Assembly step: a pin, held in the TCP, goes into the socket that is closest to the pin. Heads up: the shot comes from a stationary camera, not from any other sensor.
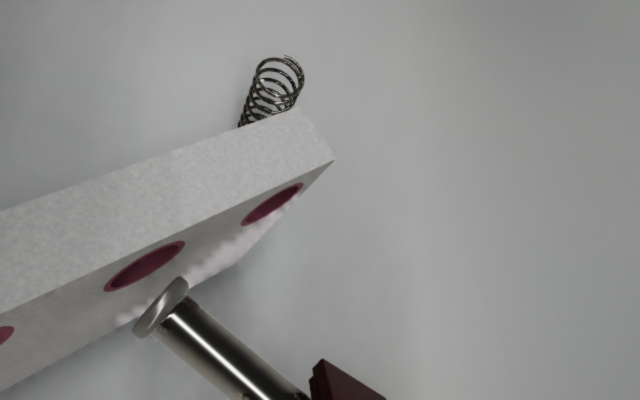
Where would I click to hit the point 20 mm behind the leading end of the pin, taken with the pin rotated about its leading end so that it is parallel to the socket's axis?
(200, 377)

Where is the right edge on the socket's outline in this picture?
(178, 246)

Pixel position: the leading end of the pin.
(154, 302)

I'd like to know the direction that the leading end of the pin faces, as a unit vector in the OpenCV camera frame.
[-0.76, -0.65, -0.07]

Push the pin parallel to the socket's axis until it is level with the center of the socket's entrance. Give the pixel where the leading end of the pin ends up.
(136, 273)

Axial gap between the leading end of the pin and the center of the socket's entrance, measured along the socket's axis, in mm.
8 mm

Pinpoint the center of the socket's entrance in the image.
(145, 266)

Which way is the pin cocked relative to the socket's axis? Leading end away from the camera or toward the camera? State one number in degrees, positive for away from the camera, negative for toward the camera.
-7

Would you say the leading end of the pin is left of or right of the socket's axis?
Left

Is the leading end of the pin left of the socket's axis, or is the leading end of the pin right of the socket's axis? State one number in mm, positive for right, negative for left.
-3

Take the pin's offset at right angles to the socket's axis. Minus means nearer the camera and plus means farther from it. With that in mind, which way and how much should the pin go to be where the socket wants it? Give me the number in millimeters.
-2 mm

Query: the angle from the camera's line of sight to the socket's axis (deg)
78°

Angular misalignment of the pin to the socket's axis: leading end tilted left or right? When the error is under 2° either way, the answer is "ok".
Left
